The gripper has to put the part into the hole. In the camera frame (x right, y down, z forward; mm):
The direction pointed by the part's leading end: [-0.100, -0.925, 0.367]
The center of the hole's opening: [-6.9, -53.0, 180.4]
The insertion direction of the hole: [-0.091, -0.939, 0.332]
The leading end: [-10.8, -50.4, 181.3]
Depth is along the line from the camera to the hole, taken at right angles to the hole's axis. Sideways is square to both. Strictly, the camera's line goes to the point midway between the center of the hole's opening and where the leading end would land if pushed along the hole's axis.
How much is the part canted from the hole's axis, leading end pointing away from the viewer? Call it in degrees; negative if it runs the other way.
2.1

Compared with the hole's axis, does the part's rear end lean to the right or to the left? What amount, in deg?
right, 0.5 degrees

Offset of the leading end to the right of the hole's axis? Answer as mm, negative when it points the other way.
-4

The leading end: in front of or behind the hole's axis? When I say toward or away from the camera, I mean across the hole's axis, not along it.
behind
